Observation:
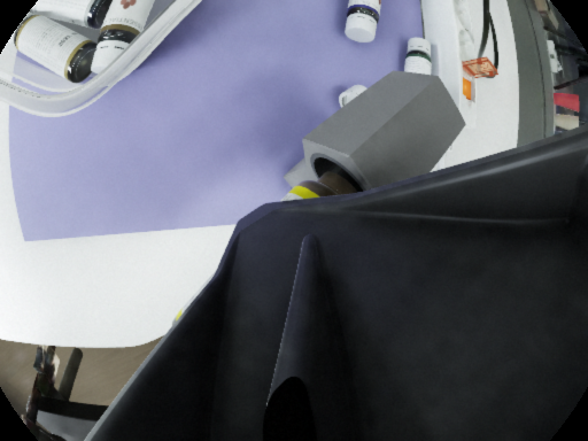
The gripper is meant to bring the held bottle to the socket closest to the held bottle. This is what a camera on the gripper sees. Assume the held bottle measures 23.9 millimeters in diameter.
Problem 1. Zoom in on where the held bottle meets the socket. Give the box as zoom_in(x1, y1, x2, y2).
zoom_in(270, 100, 420, 250)
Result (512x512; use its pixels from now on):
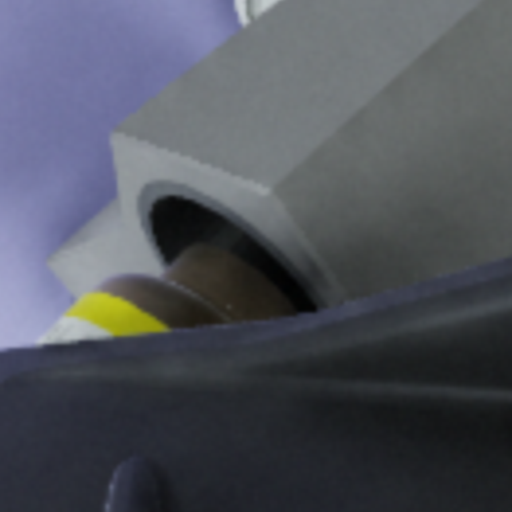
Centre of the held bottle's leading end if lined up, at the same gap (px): [229, 318]
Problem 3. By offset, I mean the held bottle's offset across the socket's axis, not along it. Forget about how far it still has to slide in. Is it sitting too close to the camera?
Yes
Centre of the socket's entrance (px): [245, 303]
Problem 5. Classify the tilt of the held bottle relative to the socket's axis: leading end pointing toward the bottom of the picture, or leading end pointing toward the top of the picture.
Up
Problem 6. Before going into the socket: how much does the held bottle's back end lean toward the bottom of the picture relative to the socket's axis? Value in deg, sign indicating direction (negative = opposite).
4
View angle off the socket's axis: 71 degrees
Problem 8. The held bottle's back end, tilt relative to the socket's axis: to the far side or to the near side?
Near side
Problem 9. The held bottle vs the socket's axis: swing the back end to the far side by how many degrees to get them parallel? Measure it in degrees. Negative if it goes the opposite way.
4
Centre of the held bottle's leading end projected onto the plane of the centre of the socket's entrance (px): [261, 289]
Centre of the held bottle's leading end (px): [244, 305]
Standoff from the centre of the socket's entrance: 2.4 mm
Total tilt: 6 degrees
